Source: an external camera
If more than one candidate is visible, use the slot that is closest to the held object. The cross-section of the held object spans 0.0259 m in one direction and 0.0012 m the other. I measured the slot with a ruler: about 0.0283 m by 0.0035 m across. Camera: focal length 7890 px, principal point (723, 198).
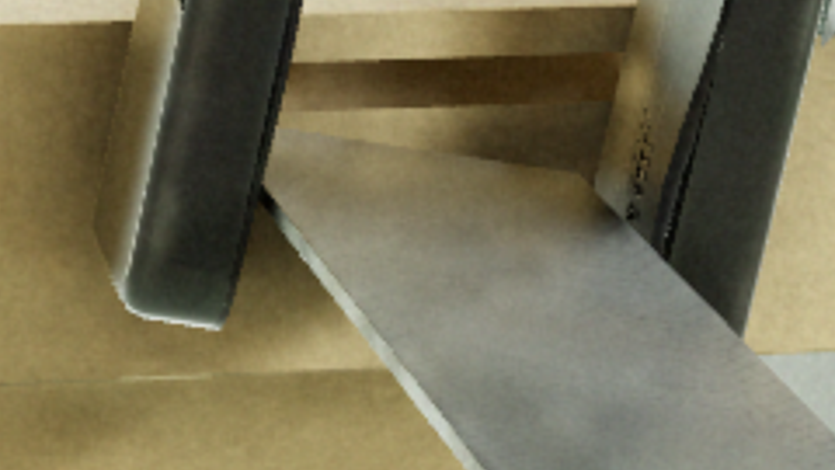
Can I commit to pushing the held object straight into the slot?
No. Twist the held object 11° counterclockwise, as seen from its back end. Shift the held object 3.9 mm right and 4.5 mm up in the image. Then push it straight in.

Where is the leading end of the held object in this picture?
(393, 153)

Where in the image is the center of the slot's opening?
(447, 82)

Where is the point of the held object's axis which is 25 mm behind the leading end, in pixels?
(457, 226)

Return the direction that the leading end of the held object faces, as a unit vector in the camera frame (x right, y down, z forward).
[-0.21, -0.19, 0.96]

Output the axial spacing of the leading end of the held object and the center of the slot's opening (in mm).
1.1

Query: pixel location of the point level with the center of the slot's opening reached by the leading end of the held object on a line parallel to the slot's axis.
(390, 150)
